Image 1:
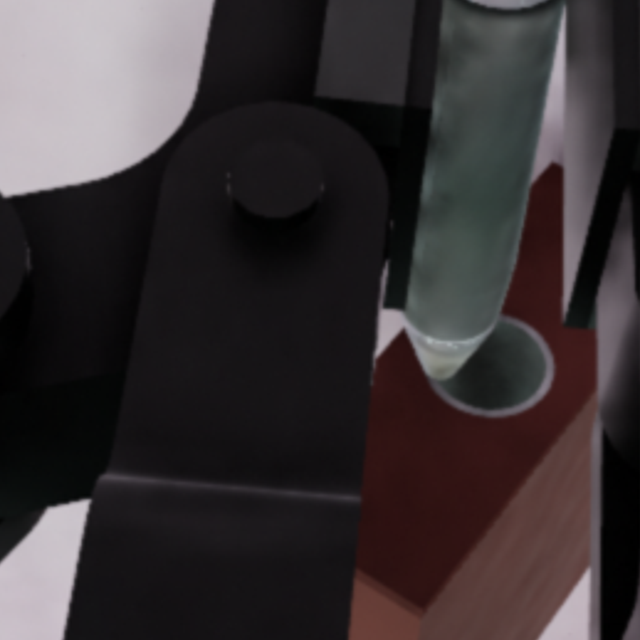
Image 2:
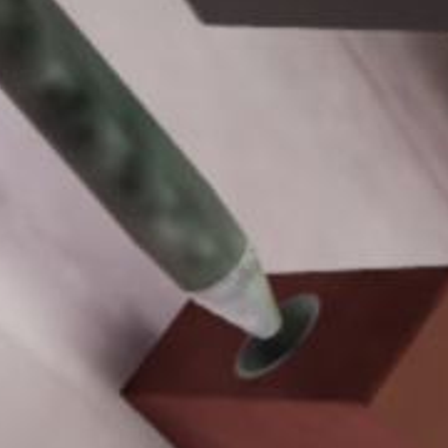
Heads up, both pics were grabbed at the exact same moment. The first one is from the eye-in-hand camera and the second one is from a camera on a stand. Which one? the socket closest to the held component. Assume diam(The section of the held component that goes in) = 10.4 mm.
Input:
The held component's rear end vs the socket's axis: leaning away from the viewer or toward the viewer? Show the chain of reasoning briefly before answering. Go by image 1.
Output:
Leading end at (439, 367)
30 mm back along its center line: (470, 162)
If it were straight, that would be at (466, 141)
The difference has a component of 19.4 px toward the viewer
At about 8.53 px/mm, that's 19.4 / 8.53 = 2.3 mm
Its rear end leans asin(2.3 / 30) = 4° that way, so its leading end points away from the viewer
Final answer: Toward
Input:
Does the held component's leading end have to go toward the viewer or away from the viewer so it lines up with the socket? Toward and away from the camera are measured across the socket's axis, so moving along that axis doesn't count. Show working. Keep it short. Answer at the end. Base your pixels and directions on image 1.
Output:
Image 1: leading end at (439, 367), socket at (488, 363)
Image 2: leading end at (272, 330), socket at (276, 335)
Let g be the gap along the axis, d the offset away from image 1's camera, and s the offset to the right in image 1
s ≈ -4.6 mm
In image 1 it looks -1.1 mm out along the axis: 0.63 g + 0.78 d + 0.01 s = -1.1
In image 2 it looks 0.7 mm out along the axis: 0.92 g + 0.26 d + 0.3 s = 0.7
Solving: g = 3.4 mm, d = -4.1 mm
Final answer: Away
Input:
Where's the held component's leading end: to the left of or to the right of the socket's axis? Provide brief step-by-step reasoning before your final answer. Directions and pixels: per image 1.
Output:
Leading end at (439, 367), socket at (488, 363)
Gap along the axis ≈ 3.4 mm
Pushed straight in, it lands at (436, 390)
Its miss has a component of 48.1 px to the left
Scale that way ≈ 10.47 px/mm
Offset = 48.1 / 10.47 = 4.6 mm
Final answer: Left
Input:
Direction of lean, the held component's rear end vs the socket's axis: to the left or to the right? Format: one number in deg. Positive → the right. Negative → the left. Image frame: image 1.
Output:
+1
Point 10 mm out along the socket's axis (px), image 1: (498, 295)
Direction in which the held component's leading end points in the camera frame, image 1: [-0.10, 0.69, 0.72]
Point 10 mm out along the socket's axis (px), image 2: (218, 277)
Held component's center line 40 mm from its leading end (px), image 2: (46, 66)
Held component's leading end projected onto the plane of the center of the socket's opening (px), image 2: (292, 350)
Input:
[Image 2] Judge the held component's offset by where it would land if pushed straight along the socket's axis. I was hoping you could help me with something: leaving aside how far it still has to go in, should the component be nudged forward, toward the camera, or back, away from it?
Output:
back
